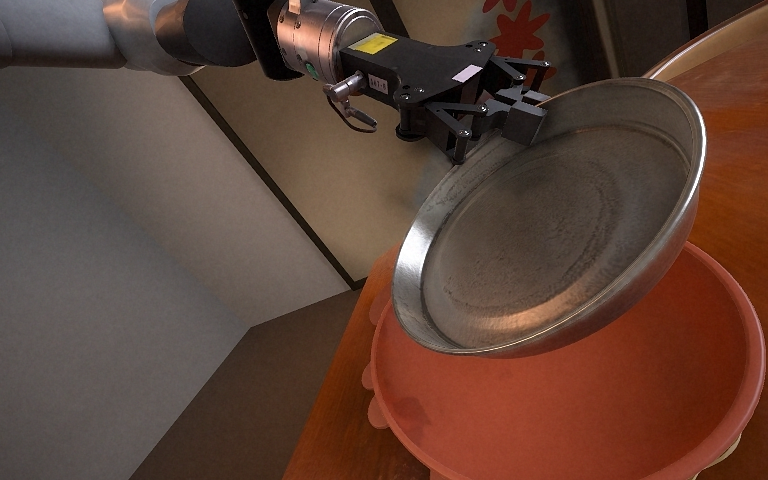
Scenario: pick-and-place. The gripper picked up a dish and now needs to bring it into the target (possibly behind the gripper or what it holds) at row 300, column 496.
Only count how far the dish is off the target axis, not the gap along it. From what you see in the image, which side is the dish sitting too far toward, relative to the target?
The right
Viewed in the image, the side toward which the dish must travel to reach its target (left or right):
Left
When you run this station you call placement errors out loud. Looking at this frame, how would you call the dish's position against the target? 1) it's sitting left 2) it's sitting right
2
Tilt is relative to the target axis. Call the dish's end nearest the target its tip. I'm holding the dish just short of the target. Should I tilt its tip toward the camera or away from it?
Toward the camera.
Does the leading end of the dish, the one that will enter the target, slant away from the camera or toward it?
away
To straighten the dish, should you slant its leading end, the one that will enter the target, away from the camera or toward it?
toward
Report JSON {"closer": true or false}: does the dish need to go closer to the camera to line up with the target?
{"closer": true}
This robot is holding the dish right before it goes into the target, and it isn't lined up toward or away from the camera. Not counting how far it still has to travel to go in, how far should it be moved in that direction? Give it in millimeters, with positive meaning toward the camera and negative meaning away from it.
+16.7 mm
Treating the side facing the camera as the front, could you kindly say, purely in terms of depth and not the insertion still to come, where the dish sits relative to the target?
Behind it
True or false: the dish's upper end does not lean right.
true
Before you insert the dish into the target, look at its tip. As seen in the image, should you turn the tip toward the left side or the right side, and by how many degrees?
The left side, 18.2 degrees
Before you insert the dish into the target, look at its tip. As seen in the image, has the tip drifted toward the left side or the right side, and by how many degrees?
The right side, 18.2 degrees
